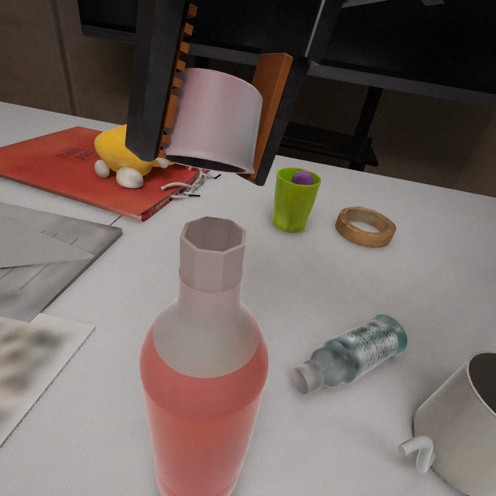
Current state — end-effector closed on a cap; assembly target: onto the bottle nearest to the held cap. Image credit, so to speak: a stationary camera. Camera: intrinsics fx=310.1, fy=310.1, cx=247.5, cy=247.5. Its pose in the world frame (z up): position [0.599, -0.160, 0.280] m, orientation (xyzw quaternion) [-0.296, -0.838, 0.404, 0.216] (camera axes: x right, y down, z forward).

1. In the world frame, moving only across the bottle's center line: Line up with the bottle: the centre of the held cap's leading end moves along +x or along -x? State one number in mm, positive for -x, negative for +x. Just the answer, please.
2.8
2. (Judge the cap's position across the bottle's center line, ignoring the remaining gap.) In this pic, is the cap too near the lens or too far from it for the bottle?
Too far
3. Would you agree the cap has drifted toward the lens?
No
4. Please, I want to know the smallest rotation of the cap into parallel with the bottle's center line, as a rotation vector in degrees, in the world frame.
[-19, 21, 0]
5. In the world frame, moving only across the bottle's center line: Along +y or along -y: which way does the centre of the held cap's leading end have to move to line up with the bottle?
+y
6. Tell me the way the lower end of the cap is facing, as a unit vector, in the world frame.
[0.35, 0.31, -0.88]
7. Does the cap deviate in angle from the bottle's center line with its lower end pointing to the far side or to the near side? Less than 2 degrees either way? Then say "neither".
Near side
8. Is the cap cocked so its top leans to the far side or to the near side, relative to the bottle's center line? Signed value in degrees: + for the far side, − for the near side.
28
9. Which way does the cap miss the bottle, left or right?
left
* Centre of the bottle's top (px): (214, 233)
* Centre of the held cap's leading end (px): (204, 164)
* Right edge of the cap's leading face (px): (254, 173)
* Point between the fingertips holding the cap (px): (199, 165)
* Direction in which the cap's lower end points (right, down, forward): [-0.16, 0.98, 0.13]
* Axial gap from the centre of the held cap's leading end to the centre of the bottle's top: 25.0 mm
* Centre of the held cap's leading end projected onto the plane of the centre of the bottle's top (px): (201, 231)
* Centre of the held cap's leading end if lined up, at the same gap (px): (219, 167)
